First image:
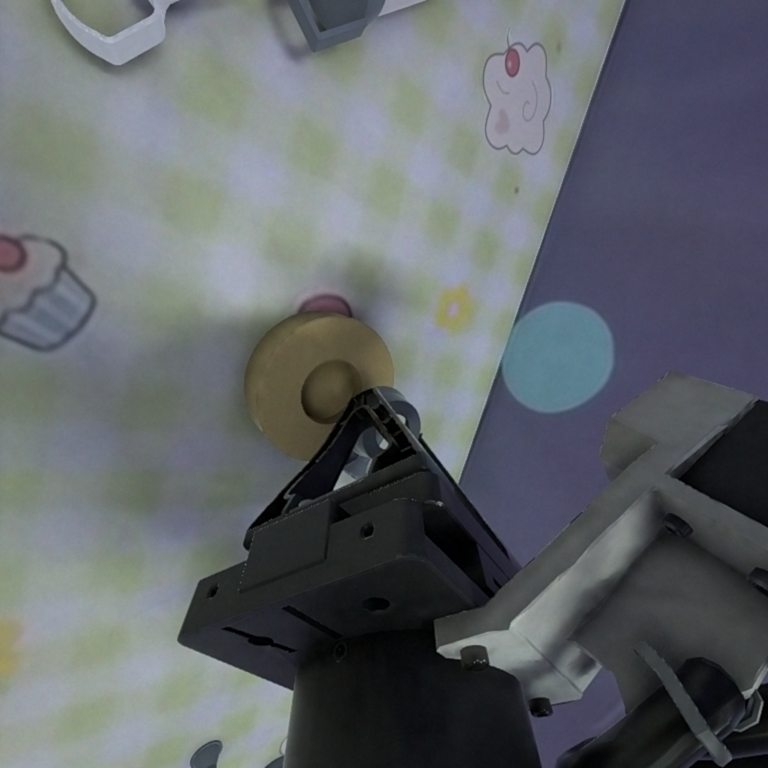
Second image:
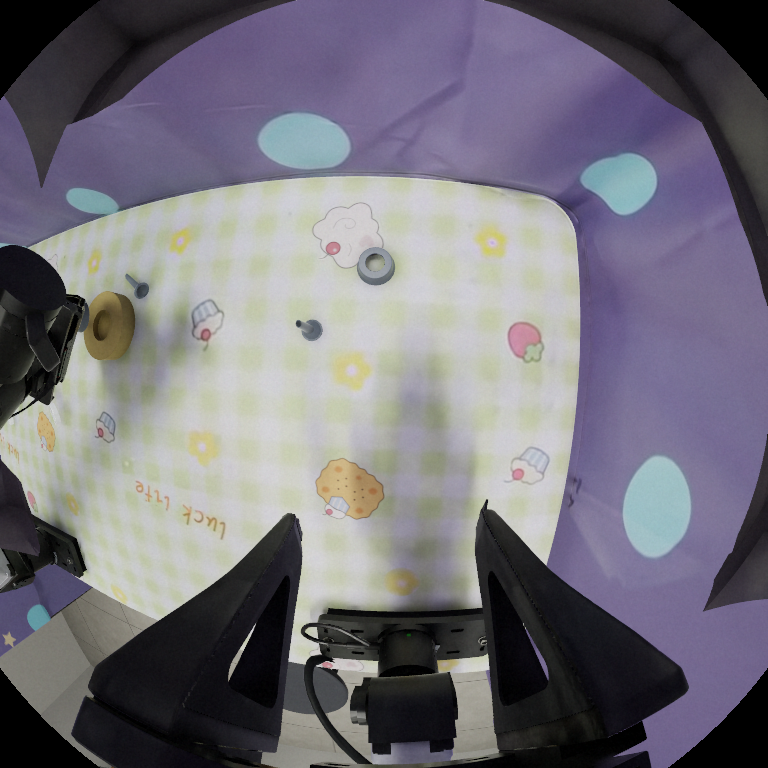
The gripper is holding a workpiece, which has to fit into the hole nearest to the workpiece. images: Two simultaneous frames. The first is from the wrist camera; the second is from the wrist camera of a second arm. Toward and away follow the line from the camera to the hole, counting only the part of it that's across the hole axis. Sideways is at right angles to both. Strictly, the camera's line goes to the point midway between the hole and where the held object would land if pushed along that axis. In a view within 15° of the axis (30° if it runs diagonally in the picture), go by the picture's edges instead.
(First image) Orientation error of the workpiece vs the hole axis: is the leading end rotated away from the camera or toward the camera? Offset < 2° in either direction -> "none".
Away
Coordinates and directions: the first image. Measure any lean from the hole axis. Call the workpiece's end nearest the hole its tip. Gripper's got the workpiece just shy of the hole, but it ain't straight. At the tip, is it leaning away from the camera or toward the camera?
Away
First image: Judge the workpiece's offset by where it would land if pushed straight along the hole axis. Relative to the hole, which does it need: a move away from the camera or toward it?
toward
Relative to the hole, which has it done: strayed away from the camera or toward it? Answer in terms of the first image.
away
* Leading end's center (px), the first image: (377, 421)
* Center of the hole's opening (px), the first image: (333, 392)
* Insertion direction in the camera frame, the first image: [-0.56, -0.29, 0.78]
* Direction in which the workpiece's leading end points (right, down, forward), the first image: [-0.48, -0.25, 0.84]
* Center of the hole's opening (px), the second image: (101, 325)
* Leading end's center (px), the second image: (81, 316)
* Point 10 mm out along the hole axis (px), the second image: (95, 324)
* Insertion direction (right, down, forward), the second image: [0.03, -0.04, 1.00]
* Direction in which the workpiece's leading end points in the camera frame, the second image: [0.06, -0.16, 0.99]
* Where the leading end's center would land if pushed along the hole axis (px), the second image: (103, 319)
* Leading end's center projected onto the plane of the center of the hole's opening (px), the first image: (342, 398)
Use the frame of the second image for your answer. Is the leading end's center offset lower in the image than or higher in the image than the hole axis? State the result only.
Higher
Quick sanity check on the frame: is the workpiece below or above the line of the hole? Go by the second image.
Above
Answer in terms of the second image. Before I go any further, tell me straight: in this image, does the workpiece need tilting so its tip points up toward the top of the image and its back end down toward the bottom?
No
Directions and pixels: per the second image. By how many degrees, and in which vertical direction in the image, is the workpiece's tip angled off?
6.7° up
